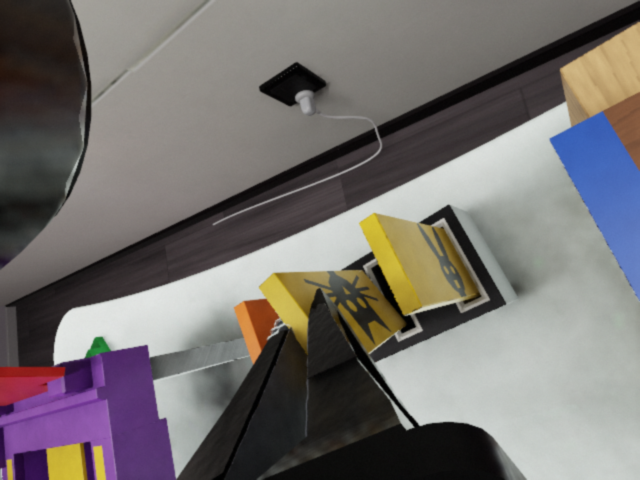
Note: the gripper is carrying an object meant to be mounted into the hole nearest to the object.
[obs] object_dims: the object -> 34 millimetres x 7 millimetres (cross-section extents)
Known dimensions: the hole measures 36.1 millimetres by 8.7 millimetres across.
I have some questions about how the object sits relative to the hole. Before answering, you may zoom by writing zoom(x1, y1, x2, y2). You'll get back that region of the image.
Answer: zoom(160, 100, 540, 480)
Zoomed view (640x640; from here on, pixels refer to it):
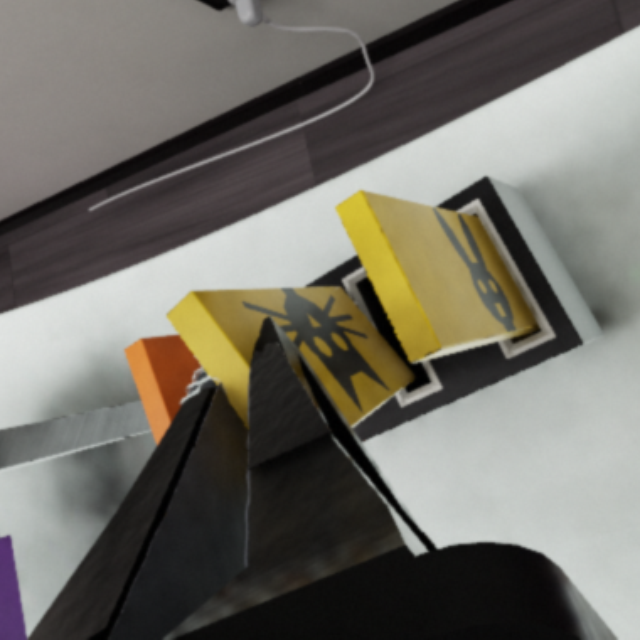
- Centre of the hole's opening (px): (389,331)
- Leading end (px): (368,337)
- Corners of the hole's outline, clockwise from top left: (348,282), (375,266), (434,384), (403,399)
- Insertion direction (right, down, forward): [0.57, 0.05, 0.82]
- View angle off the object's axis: 14°
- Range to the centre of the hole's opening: 20.4 cm
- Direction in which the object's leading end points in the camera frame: [0.37, 0.06, 0.93]
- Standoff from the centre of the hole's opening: 4.7 mm
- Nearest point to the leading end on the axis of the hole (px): (382,332)
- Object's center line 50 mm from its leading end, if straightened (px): (270,353)
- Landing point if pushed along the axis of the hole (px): (375,336)
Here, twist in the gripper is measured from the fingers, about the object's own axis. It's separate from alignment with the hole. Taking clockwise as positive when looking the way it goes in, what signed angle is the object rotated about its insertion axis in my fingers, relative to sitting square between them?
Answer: -13°
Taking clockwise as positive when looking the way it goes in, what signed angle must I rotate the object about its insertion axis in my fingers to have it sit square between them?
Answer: 13°
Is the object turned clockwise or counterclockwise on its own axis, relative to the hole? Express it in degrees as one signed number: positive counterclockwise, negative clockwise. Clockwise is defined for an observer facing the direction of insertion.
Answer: 13
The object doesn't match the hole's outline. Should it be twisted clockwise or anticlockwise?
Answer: clockwise
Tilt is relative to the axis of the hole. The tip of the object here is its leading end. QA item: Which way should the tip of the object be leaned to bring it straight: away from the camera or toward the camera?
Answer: The tip should be leaned 13° toward the camera.
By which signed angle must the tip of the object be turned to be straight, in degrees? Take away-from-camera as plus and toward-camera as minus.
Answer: -13°
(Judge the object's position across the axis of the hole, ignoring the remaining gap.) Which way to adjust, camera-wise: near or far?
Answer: Near.
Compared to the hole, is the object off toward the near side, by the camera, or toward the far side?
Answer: Toward the far side, 4.7 mm.
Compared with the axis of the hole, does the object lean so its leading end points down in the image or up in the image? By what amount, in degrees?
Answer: Up, 2°
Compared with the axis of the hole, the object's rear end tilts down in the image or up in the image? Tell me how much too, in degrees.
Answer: Down, 2°
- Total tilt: 13°
